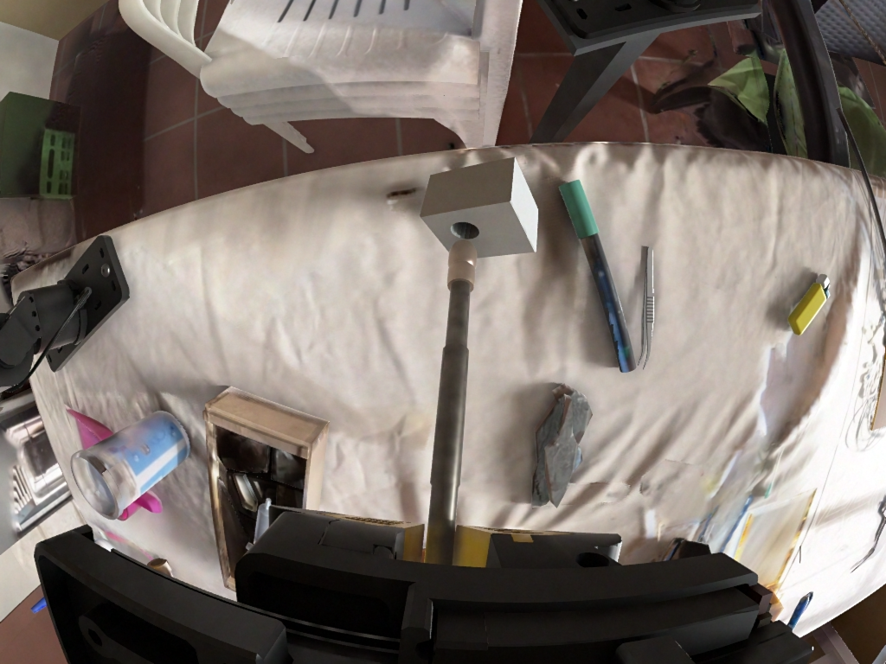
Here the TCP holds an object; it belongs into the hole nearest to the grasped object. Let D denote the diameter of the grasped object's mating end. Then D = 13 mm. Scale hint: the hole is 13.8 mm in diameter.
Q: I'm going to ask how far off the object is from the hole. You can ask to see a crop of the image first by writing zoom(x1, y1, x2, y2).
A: zoom(400, 200, 560, 360)
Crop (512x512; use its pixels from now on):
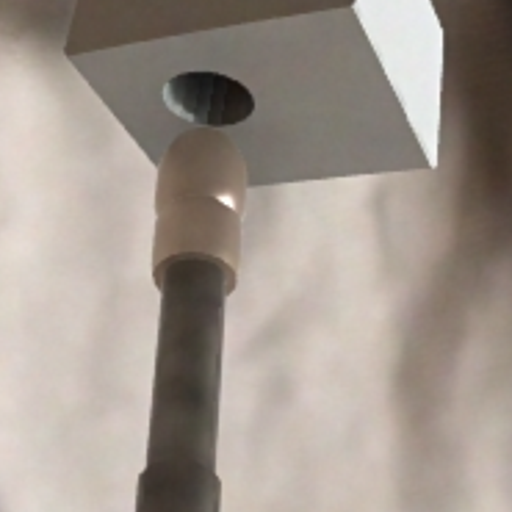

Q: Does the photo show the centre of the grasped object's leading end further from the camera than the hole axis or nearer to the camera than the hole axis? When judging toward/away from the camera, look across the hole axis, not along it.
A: further

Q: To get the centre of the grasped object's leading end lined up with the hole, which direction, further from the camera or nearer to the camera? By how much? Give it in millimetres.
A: nearer, 2.9 mm

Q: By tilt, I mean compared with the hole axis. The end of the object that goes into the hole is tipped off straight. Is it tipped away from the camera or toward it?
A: away

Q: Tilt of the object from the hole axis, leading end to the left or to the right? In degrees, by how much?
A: left, 4.0°

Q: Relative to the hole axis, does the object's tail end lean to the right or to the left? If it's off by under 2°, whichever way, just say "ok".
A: right
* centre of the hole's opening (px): (208, 99)
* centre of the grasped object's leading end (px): (204, 146)
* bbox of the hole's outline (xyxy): [163, 71, 254, 126]
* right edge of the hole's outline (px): (254, 107)
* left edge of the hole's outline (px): (162, 91)
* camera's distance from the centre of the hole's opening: 19.2 cm
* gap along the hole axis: 6.6 mm
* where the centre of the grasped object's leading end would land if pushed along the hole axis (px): (210, 111)
